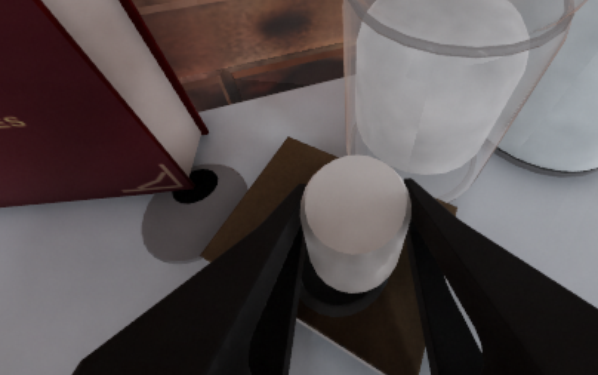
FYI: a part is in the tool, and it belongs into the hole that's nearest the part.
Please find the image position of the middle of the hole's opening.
(340, 248)
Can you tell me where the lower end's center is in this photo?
(354, 236)
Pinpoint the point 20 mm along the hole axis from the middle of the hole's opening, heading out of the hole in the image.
(339, 231)
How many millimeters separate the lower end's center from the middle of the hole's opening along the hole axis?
9.6 mm
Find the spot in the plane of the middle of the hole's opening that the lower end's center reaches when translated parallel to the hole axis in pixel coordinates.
(354, 244)
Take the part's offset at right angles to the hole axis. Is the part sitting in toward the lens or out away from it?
out
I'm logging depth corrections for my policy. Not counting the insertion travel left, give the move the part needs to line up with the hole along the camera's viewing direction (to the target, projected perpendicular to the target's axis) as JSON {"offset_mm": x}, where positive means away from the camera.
{"offset_mm": -1.6}
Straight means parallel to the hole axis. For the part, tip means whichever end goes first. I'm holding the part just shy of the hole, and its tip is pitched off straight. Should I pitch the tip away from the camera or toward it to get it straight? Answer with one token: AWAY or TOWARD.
AWAY
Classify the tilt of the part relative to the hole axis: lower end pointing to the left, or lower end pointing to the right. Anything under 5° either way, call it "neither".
neither
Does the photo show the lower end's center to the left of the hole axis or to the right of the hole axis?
Right
